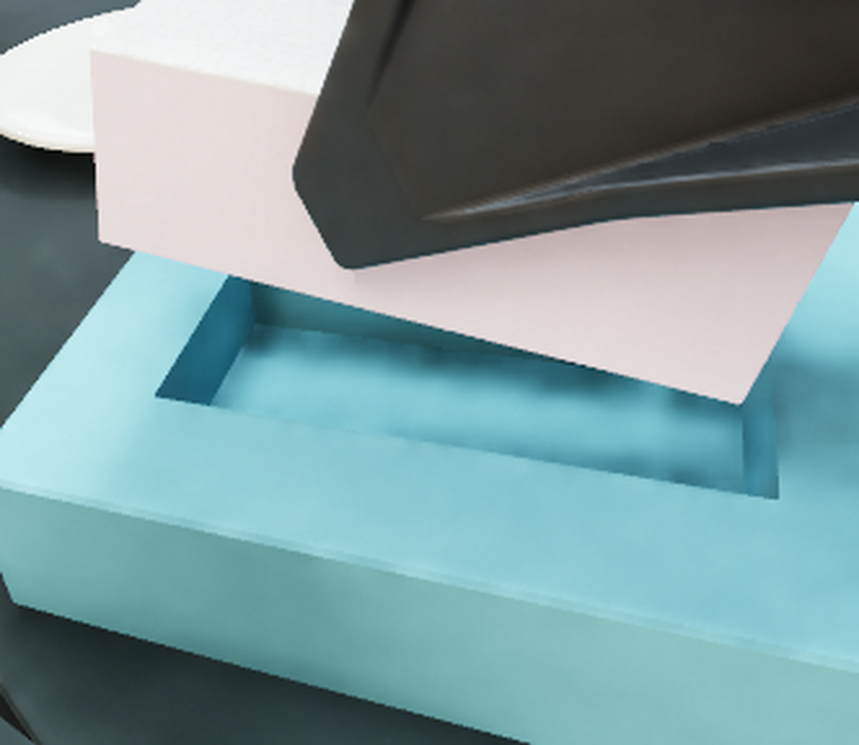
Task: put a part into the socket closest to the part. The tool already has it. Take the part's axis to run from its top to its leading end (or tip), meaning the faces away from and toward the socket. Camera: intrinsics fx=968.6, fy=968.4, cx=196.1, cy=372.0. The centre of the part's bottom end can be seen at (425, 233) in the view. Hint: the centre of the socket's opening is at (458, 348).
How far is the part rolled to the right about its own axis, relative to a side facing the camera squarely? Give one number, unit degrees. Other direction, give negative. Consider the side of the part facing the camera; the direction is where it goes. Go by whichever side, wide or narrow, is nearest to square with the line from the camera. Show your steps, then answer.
Across its leading end, its midline runs from (157, 171) to (738, 305)
Square to the camera, that would run from (148, 182) to (736, 289)
So it's rolled about 5° to the left
Final answer: -5
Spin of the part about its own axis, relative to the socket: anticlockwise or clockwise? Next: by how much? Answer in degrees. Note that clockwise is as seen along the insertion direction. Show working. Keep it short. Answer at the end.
Across its leading end, its midline runs from (157, 171) to (738, 305)
Matched to the socket, that would run from (157, 171) to (738, 305)
So it's rolled about 0°
Final answer: 0°
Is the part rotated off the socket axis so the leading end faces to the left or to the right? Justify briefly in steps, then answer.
Leading end at (425, 233)
10 mm back along its center line: (441, 158)
If it were straight, that would be at (426, 157)
The difference has a component of 15.0 px to the right
At about 9.16 px/mm, that's 15.0 / 9.16 = 1.6 mm
Its top leans asin(1.6 / 10) = 9° that way, so its leading end points to the left
Final answer: left
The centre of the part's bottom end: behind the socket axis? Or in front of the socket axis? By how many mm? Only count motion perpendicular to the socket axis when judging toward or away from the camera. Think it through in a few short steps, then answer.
Leading end at (425, 233), socket at (458, 348)
Gap along the axis ≈ 16.8 mm
Pushed straight in, it lands at (423, 343)
Its miss has a component of 3.7 px away from the viewer
Scale that way ≈ 4.81 px/mm
Offset = 3.7 / 4.81 = 0.8 mm
Final answer: behind, 0.8 mm
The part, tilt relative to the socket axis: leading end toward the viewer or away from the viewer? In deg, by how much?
away, 1°
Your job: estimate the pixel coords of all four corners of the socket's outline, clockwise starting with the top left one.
(245, 246), (767, 298), (779, 500), (152, 396)
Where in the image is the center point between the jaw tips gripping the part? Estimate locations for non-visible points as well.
(359, 139)
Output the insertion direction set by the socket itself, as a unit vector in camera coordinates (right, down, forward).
[0.13, 0.77, 0.63]
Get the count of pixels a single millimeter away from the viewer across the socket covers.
4.9
